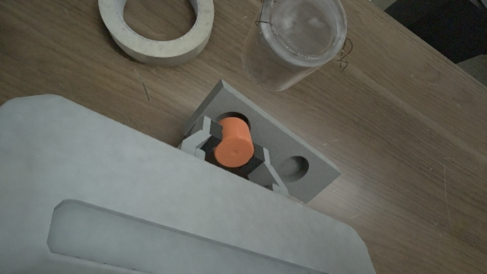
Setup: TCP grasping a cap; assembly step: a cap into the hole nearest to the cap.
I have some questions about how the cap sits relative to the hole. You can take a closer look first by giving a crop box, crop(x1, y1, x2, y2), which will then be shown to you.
crop(170, 60, 270, 160)
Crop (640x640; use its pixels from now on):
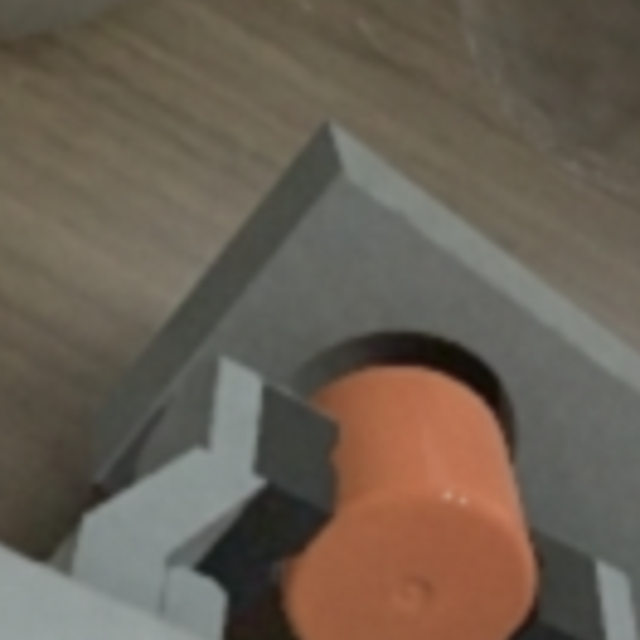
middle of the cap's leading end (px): x=392, y=465
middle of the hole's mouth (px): x=389, y=448
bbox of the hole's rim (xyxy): [259, 330, 516, 557]
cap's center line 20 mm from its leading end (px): x=408, y=570
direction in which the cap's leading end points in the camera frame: [-0.13, -0.57, 0.81]
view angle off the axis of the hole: 32°
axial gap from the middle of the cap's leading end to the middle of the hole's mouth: 4 mm
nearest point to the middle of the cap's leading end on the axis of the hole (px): x=394, y=466
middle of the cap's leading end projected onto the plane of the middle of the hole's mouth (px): x=387, y=447
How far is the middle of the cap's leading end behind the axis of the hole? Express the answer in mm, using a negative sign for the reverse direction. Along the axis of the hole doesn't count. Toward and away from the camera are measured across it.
0
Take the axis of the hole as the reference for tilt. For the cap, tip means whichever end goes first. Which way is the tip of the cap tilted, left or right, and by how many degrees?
Right, 4 degrees
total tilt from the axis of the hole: 4°
